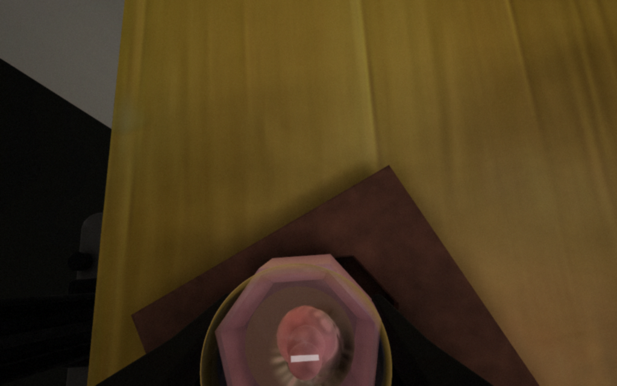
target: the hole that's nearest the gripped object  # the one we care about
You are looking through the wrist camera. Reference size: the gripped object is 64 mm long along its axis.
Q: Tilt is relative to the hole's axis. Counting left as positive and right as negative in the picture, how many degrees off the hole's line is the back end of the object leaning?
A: -5°
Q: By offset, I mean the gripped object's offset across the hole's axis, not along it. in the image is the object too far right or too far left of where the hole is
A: too far left
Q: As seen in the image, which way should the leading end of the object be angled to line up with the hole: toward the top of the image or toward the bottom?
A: bottom
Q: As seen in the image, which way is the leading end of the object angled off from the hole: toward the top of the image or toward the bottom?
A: top
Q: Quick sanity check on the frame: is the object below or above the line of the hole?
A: Above
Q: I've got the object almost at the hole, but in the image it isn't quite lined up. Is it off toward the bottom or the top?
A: top
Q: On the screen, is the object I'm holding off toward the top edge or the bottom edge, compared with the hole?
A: top
